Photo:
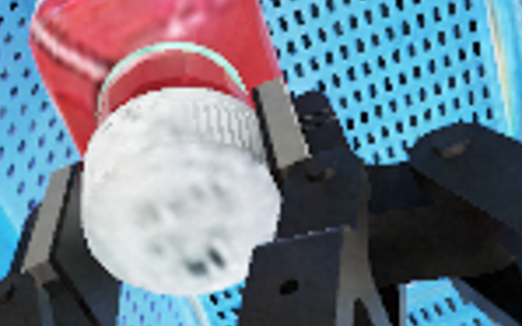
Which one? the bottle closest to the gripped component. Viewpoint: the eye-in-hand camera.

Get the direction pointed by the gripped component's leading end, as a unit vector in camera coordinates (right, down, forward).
[-0.09, -0.61, 0.79]
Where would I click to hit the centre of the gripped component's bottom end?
(183, 172)
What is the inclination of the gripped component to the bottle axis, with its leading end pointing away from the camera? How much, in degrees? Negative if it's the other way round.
-9
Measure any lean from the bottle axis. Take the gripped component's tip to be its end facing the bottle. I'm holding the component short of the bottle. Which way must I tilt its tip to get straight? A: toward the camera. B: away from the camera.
B
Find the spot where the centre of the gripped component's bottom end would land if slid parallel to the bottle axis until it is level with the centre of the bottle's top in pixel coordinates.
(181, 161)
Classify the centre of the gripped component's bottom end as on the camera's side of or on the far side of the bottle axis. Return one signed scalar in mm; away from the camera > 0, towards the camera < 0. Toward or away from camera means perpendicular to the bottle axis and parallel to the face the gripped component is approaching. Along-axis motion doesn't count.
2
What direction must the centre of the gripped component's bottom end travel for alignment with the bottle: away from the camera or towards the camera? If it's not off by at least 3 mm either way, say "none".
none
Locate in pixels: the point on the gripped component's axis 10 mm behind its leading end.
(186, 203)
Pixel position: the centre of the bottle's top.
(180, 152)
